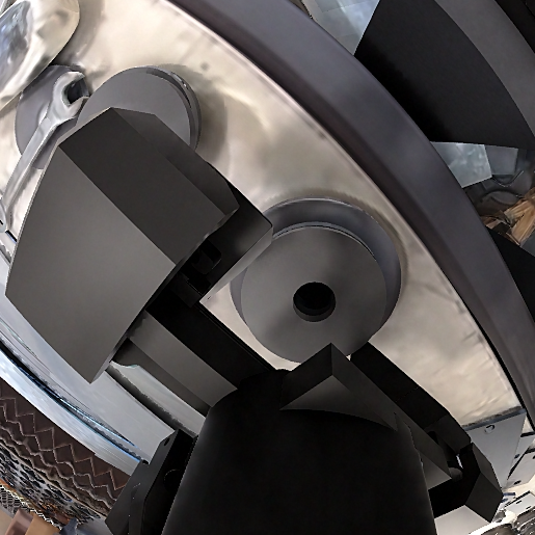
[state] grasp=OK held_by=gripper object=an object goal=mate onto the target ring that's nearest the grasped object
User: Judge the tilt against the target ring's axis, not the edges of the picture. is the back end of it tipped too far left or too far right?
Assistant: right
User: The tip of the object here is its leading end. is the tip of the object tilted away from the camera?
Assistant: yes
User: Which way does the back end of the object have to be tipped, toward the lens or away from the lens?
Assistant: Away from the lens
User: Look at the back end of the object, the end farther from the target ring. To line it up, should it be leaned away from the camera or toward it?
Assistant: Away
